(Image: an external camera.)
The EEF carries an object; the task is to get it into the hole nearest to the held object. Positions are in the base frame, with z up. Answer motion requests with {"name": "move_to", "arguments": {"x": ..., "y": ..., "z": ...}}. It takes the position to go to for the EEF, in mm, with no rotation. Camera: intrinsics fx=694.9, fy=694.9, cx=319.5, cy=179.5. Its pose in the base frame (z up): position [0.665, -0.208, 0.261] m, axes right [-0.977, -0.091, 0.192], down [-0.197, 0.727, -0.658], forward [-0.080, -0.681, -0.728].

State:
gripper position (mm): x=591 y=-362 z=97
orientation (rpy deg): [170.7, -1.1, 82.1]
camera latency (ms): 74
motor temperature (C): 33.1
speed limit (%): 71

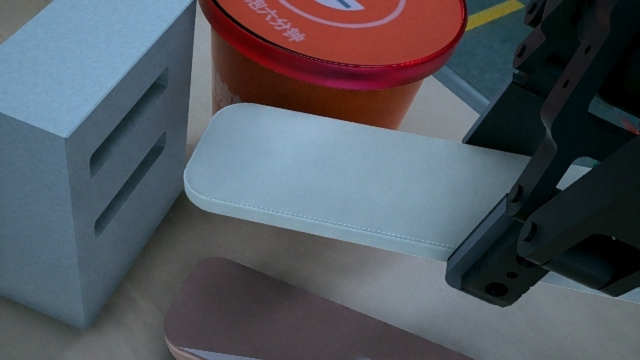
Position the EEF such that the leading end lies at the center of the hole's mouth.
{"name": "move_to", "arguments": {"x": 616, "y": -369, "z": 97}}
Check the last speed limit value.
71%
